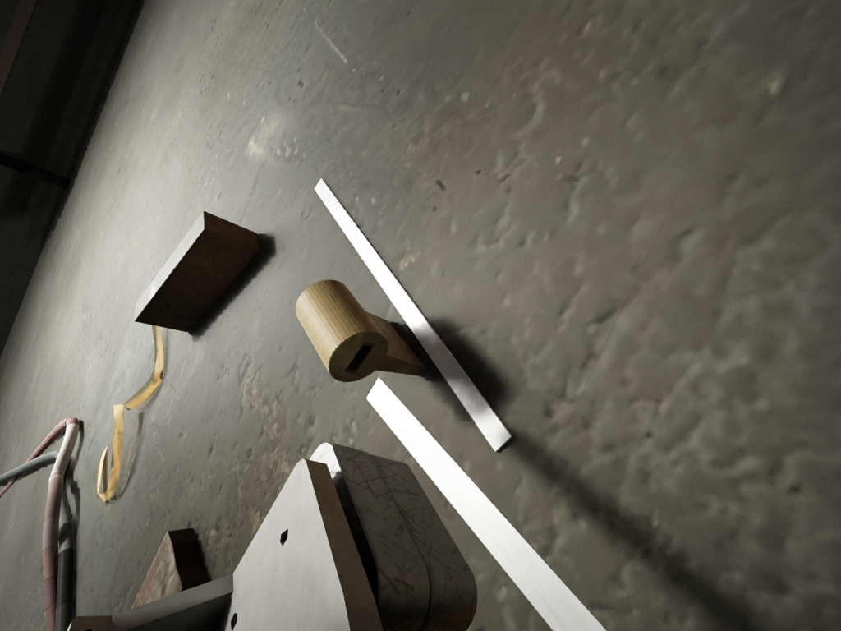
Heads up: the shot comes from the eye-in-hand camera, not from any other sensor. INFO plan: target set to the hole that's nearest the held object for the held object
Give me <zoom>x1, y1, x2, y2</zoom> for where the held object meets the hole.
<zoom>300, 310, 450, 460</zoom>
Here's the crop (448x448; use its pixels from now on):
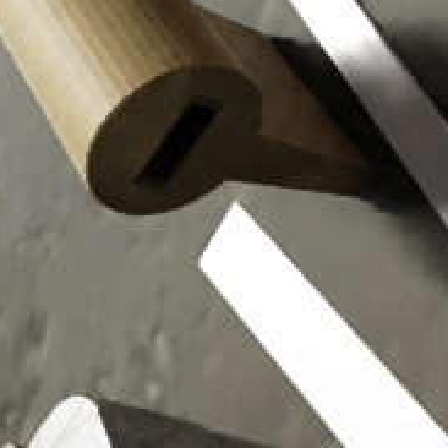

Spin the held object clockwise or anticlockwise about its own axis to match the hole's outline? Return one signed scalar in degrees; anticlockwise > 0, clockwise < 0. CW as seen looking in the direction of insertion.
+1

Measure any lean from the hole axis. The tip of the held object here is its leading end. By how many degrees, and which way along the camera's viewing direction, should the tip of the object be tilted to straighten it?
9° toward the camera

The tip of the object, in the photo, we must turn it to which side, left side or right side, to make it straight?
right

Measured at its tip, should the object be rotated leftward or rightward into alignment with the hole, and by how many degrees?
Rightward, 5°
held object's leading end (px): x=220, y=234
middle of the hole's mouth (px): x=178, y=143
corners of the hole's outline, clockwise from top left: x=191, y=102, x=218, y=109, x=165, y=182, x=138, y=177
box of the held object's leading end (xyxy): [198, 202, 243, 266]
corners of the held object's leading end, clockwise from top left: x=235, y=202, x=243, y=204, x=206, y=266, x=198, y=264
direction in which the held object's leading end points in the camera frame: [-0.55, -0.42, 0.73]
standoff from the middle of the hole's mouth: 24.7 mm
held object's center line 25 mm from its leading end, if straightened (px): x=284, y=331
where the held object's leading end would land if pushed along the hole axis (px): x=166, y=151
